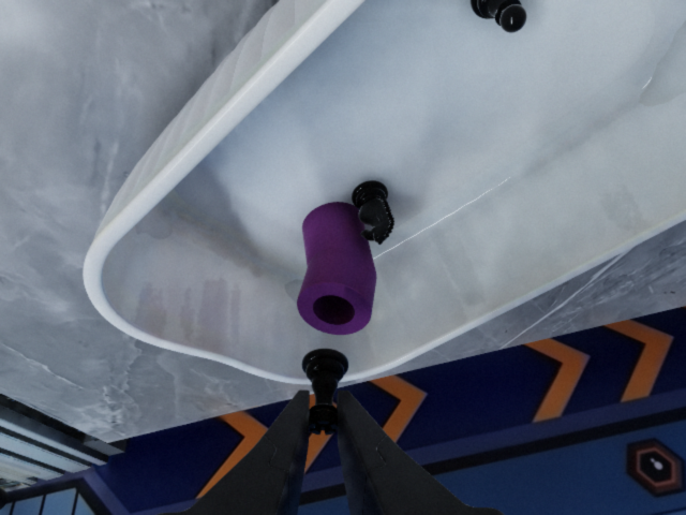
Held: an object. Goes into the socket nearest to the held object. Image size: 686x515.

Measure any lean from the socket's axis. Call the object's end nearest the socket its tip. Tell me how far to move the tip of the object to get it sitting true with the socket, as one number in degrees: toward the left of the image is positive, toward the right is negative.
-9°
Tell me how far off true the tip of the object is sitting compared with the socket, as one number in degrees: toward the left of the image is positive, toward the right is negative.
9°
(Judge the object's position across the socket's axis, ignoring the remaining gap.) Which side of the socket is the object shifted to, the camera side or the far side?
The camera side, 4.9 mm.
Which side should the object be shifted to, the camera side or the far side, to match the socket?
The far side, 4.9 mm.
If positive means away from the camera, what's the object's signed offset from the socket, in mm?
-4.9 mm
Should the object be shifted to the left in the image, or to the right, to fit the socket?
It should be shifted to the left.
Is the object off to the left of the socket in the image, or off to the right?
It's off to the right.
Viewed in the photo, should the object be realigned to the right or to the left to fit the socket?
Left
